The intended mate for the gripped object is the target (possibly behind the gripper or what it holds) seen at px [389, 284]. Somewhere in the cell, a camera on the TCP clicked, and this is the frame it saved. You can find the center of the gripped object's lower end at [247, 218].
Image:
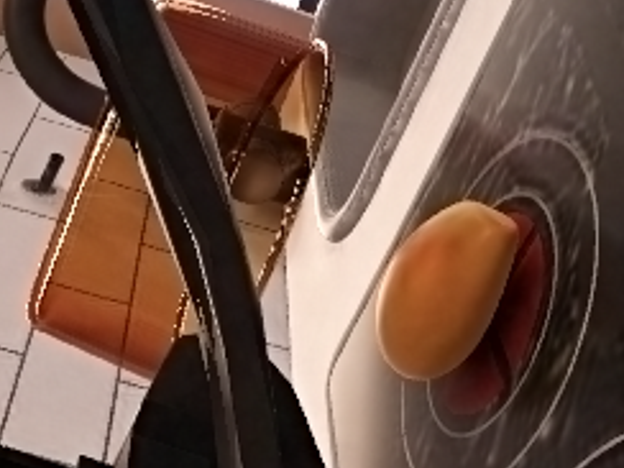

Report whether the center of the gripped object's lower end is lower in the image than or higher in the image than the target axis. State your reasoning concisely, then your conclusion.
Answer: Leading end at [247, 218], target at [389, 284]
Gap along the axis ≈ 36.1 mm
Pushed straight on, it lands at [395, 264]
Its miss has a component of 20.4 px toward the top of the picture
Scale that way ≈ 4.34 px/mm
Offset = 20.4 / 4.34 = 4.7 mm
Answer: higher

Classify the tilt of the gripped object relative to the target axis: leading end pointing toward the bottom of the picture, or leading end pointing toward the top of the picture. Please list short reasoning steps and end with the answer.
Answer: Leading end at [247, 218]
30 mm back along its center line: [120, 168]
If it were straight, that would be at [116, 178]
The difference has a component of 11.4 px toward the top of the picture
At about 4.61 px/mm, that's 11.4 / 4.61 = 2.5 mm
Its tail end leans asin(2.5 / 30) = 5° that way, so its leading end points toward the bottom of the picture
Answer: down

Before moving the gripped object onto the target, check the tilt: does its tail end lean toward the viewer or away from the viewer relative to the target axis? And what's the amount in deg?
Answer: toward, 2 degrees
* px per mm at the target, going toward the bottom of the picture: 4.3
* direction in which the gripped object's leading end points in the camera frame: [0.91, 0.34, 0.23]
